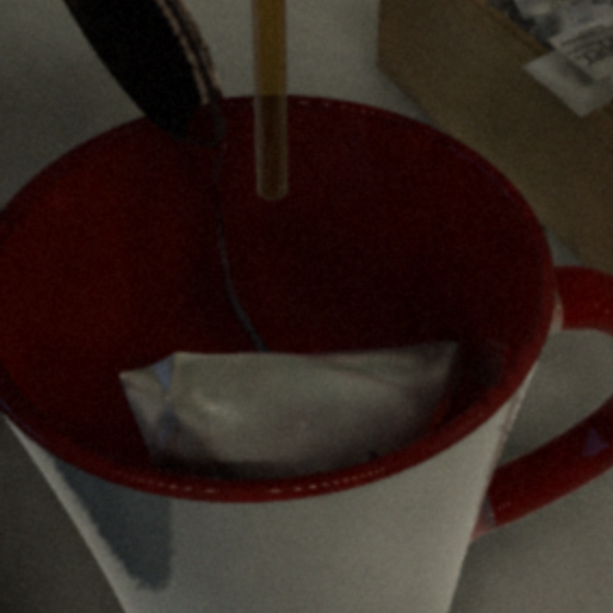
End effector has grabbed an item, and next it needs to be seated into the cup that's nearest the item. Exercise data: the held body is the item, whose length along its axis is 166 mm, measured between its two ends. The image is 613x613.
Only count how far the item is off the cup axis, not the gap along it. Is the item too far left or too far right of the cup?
left
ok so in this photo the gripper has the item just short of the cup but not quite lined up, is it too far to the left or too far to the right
too far to the left
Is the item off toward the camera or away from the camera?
away from the camera
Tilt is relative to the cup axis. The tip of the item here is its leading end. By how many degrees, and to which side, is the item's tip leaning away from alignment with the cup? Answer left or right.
2 degrees, left
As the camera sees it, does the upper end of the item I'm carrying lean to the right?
Yes
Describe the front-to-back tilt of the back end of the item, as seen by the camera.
Leaning away from the camera
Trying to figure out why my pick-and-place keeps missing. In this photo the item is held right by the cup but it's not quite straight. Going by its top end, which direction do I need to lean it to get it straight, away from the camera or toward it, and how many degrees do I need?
Toward the camera, 9°
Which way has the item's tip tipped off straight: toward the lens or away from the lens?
Toward the lens, by 9°.
